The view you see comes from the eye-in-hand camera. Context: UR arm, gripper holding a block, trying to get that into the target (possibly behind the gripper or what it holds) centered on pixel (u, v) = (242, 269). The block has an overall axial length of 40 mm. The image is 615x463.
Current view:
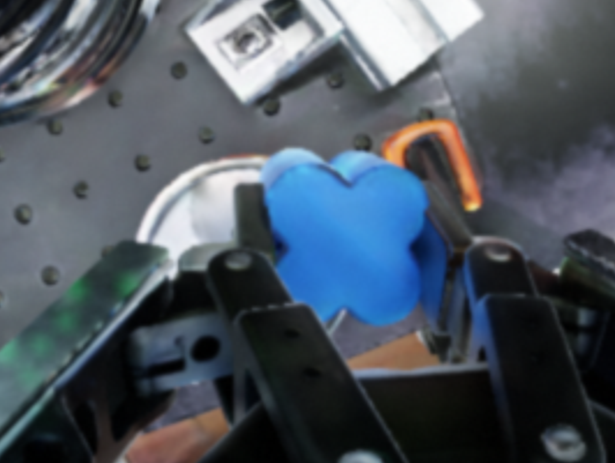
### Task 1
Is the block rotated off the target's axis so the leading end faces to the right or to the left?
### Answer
left
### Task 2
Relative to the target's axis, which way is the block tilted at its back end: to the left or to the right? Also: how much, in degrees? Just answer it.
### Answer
2.5 degrees right
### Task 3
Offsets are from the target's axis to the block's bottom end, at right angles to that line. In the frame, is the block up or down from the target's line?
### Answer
It's up from the line in the frame.
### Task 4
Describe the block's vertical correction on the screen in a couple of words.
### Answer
Move it down
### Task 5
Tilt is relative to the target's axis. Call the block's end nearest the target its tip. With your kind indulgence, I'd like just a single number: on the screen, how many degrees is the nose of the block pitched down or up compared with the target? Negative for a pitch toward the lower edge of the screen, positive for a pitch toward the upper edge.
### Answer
+3.7°
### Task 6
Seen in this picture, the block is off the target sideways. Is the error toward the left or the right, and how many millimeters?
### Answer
Toward the right, 22.4 mm
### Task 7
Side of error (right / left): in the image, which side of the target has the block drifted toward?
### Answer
Right
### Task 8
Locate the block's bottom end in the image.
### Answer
[323, 216]
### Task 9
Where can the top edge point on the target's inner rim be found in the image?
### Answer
[242, 169]
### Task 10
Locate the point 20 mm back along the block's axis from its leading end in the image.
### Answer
[334, 230]
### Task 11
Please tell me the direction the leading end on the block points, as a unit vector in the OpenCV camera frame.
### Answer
[-0.01, -0.15, 0.99]
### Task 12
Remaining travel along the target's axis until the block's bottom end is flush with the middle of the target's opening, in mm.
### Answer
Unclear when looking along the axis: roughly 0 to 11 mm. A look from the side would settle it.
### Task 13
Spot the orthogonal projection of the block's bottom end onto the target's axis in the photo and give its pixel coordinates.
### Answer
[242, 274]
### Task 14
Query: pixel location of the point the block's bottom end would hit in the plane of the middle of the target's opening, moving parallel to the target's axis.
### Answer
[321, 213]
